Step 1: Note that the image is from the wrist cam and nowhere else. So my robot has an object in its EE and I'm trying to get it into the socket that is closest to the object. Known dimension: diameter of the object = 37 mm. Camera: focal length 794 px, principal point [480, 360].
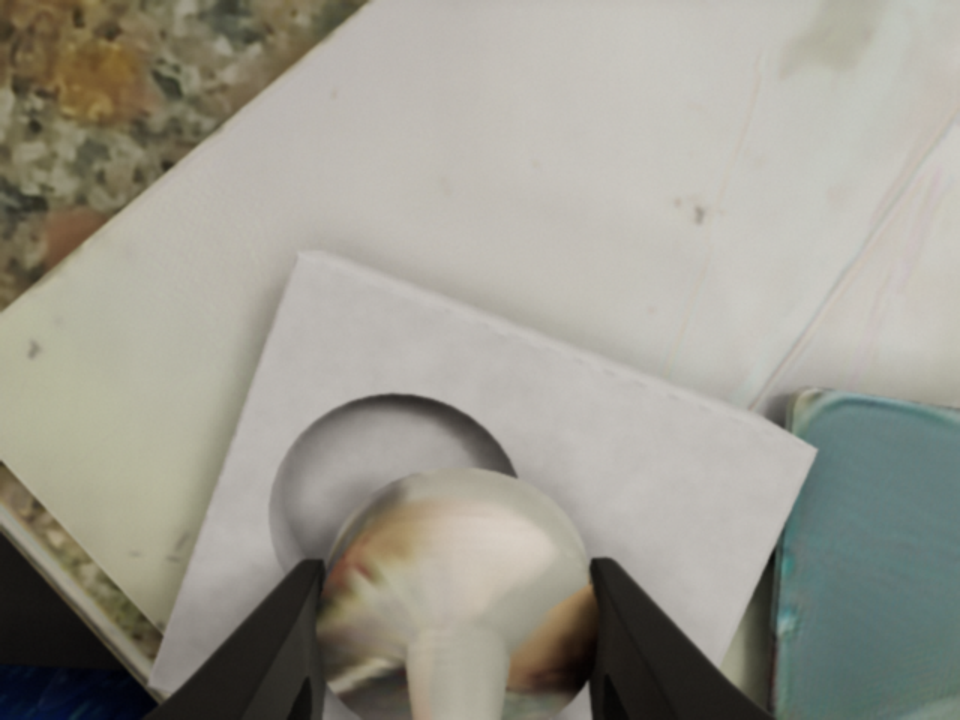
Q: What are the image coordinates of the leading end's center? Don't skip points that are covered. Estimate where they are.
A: [458, 576]
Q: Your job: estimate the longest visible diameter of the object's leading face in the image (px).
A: 259 px
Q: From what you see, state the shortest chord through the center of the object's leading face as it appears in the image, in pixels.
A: 210 px
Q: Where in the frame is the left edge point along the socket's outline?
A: [269, 503]
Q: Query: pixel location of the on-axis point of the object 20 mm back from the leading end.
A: [457, 683]
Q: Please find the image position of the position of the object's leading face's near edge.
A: [476, 465]
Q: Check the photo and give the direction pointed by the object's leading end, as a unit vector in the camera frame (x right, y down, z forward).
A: [-0.02, -0.39, 0.92]
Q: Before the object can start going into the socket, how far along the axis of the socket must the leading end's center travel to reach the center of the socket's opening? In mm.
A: 6.8 mm
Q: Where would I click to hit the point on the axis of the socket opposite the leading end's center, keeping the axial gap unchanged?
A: [392, 535]
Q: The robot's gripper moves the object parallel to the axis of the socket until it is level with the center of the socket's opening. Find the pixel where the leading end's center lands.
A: [458, 558]
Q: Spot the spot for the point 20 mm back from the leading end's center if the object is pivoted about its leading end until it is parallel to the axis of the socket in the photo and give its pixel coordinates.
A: [456, 647]
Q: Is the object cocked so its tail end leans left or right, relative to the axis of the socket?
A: right
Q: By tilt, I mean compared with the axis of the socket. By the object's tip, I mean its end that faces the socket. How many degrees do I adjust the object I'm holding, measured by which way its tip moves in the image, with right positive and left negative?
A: 2°
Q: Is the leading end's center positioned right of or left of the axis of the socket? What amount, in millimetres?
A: right, 10.0 mm
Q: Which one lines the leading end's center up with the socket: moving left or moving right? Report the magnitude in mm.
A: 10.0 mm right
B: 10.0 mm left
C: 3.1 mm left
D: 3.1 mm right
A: B
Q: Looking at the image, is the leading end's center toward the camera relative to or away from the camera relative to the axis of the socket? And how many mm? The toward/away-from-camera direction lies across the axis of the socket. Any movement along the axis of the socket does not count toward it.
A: away, 4.9 mm
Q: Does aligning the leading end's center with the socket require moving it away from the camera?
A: no
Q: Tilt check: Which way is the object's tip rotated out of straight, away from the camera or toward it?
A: The tip is rotated 14° toward the camera.
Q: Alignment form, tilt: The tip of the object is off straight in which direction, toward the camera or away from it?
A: The tip is off straight by 14° toward the camera.
